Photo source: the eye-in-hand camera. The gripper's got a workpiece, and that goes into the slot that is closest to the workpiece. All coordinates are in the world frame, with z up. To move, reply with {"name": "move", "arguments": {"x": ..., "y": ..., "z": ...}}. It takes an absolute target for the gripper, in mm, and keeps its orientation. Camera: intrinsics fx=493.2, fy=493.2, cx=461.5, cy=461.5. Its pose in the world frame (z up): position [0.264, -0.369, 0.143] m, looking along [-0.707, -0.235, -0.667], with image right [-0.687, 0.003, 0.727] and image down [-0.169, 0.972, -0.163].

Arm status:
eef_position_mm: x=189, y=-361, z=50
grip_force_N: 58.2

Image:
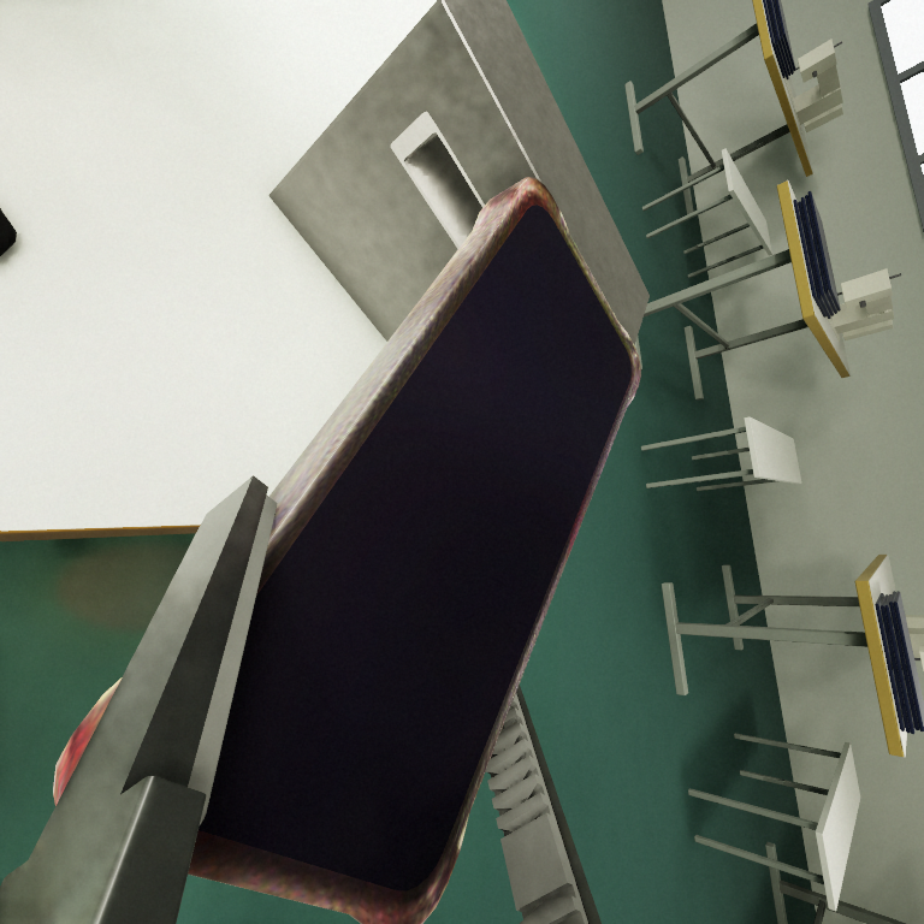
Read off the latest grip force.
58.2 N
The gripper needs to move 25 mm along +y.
{"name": "move", "arguments": {"x": 189, "y": -336, "z": 50}}
